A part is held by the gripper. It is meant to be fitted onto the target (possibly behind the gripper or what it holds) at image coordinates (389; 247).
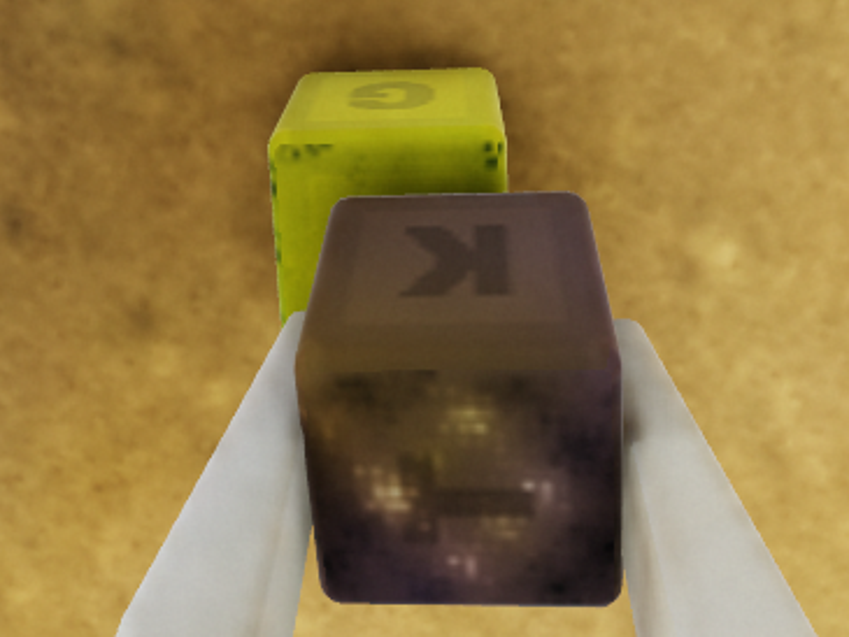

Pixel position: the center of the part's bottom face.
(462, 295)
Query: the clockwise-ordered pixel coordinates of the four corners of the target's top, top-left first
(268, 140), (502, 134), (508, 351), (283, 354)
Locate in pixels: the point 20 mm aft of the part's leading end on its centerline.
(462, 391)
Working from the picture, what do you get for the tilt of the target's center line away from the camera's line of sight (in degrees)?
26 degrees
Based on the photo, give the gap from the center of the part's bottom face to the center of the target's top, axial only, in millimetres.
4.7 mm
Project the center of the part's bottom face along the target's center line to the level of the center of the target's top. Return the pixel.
(462, 279)
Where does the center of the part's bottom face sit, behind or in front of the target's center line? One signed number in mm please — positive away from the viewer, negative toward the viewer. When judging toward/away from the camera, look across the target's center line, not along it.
+4.7
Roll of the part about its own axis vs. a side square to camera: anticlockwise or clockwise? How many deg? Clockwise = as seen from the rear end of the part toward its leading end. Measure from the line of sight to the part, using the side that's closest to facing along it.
anticlockwise, 3 degrees
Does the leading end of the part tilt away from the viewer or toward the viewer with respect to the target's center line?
toward
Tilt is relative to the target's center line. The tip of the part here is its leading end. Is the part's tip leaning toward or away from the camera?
It's leaning toward the camera.
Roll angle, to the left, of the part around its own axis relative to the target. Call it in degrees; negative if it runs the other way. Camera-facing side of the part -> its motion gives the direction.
+1
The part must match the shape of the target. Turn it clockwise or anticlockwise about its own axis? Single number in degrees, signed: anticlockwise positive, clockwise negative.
-1
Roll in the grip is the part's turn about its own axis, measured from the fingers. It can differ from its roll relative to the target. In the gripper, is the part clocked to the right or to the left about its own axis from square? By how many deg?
left, 3 degrees
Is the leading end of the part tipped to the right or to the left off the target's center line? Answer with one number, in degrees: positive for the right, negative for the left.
+1
